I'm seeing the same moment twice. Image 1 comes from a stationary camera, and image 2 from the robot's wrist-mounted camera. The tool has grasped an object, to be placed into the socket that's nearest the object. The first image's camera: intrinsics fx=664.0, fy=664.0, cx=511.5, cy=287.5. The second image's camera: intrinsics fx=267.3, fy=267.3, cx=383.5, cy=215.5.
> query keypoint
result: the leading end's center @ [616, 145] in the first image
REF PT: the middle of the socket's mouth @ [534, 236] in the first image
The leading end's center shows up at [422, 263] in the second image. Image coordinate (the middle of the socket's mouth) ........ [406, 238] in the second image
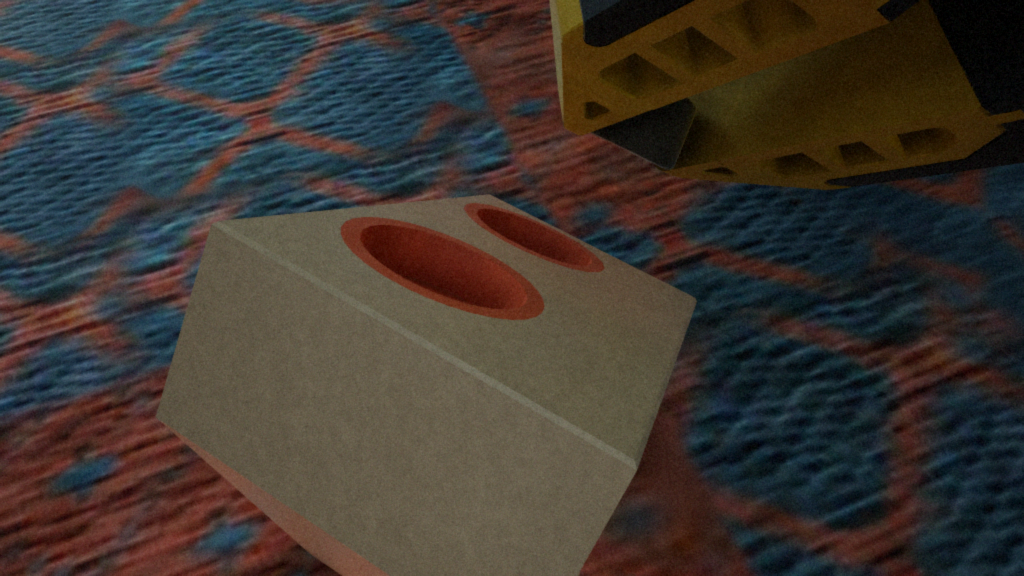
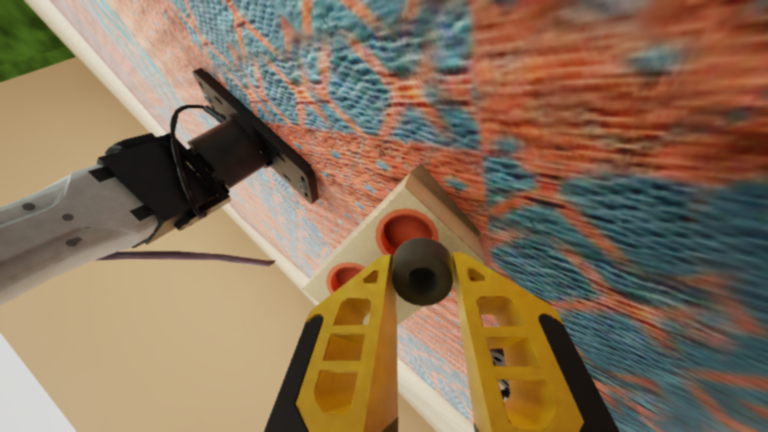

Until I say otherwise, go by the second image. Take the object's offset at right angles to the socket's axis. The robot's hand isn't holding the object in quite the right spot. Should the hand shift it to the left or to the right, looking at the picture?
It should shift it to the left.
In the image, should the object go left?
Yes
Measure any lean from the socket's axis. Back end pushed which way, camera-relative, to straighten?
Away from the camera.
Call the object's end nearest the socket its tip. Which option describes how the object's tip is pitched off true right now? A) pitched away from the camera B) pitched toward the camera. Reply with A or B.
A
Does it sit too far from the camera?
No.
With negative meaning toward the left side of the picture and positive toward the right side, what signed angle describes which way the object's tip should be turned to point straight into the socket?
+3°
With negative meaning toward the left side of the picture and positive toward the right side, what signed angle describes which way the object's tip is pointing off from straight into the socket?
-3°
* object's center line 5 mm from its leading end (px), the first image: [627, 123]
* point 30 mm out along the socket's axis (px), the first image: [595, 102]
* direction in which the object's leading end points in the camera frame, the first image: [-0.42, 0.87, 0.24]
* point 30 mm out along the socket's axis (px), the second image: [398, 270]
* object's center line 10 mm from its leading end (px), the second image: [422, 276]
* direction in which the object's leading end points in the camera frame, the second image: [0.13, -0.34, 0.93]
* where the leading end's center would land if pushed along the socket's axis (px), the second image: [424, 238]
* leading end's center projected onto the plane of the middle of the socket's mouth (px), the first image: [569, 246]
